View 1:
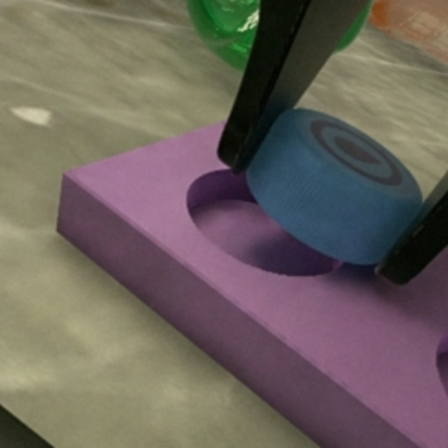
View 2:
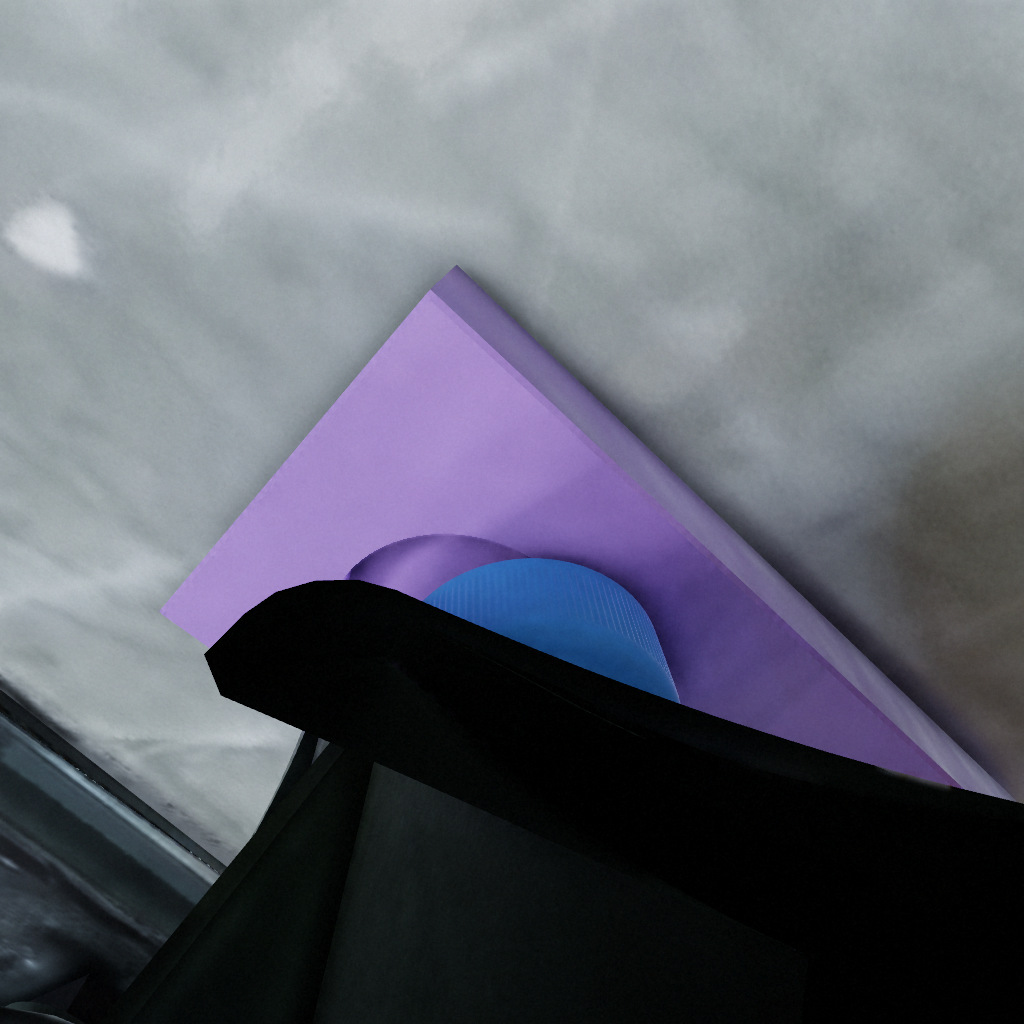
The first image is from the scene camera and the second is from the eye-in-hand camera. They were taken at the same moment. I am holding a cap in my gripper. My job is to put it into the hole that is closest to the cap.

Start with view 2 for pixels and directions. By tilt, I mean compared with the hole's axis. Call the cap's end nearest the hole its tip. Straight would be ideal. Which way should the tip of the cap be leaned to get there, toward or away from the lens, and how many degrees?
Toward the lens, 3.4°

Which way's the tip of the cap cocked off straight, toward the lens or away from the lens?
Away

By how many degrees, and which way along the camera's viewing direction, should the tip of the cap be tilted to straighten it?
3.4° toward the camera

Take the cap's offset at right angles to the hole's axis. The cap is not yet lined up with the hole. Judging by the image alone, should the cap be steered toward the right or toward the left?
Toward the left

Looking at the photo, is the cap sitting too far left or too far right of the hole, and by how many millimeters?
Too far right, 9 mm

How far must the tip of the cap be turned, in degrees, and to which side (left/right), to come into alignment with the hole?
9.4 degrees, right

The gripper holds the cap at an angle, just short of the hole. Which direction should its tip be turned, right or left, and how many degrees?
Right, 9.4 degrees

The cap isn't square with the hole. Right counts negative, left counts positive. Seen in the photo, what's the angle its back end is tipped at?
-9.4°

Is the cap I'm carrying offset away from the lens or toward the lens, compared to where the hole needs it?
It's offset toward the lens.

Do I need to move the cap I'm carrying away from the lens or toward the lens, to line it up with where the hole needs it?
I need to move it away from the lens.

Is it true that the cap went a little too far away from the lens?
No
